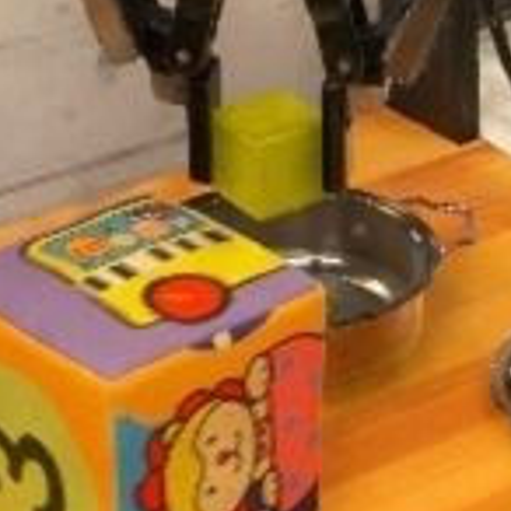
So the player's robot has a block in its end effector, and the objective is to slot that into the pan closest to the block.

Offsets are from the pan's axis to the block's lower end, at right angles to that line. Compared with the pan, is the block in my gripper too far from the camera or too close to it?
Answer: It's too far from the camera.
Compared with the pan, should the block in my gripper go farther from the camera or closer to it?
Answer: It should go closer to the camera.
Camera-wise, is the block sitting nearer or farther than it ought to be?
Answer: farther
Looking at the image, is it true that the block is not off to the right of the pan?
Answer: Yes
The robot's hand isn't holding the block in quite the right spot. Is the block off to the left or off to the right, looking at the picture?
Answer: It's off to the left.
